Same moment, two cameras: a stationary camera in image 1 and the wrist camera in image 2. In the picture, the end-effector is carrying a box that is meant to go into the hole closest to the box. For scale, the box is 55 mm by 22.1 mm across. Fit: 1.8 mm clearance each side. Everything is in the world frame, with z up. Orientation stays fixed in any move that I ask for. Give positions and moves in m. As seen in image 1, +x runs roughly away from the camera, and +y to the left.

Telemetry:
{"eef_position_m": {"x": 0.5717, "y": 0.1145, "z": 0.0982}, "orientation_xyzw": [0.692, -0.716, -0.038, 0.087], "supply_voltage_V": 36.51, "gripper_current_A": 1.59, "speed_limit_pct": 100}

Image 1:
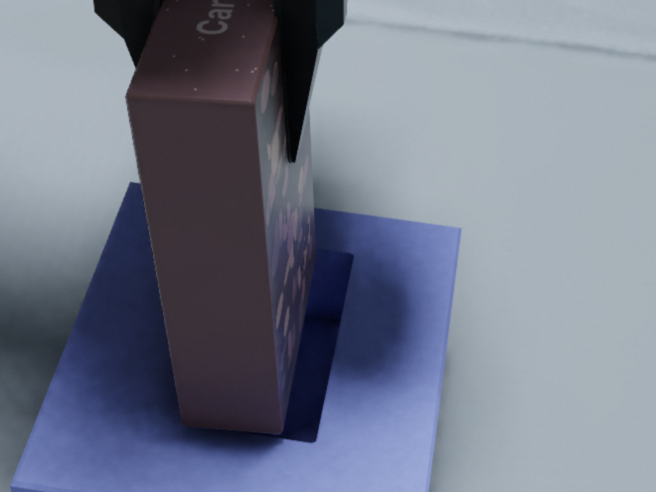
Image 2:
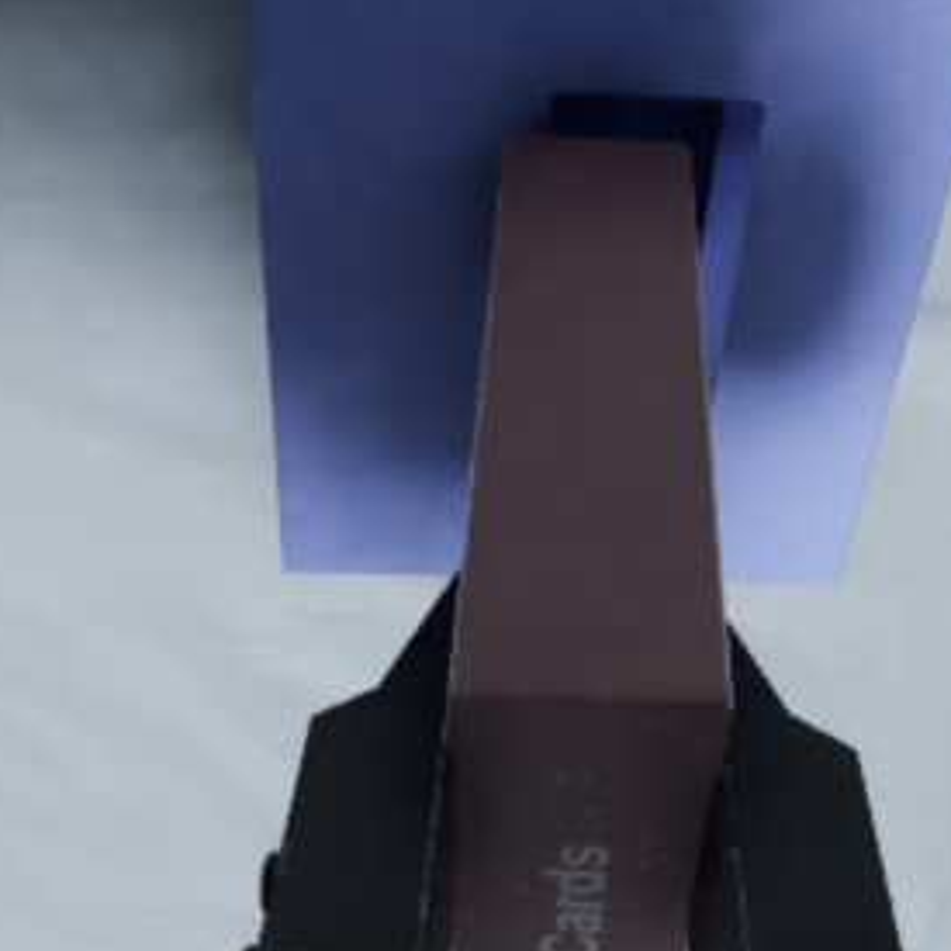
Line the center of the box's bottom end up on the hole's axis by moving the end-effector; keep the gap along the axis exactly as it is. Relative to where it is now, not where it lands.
{"x": 0.0029, "y": -0.0062, "z": 0.0000}
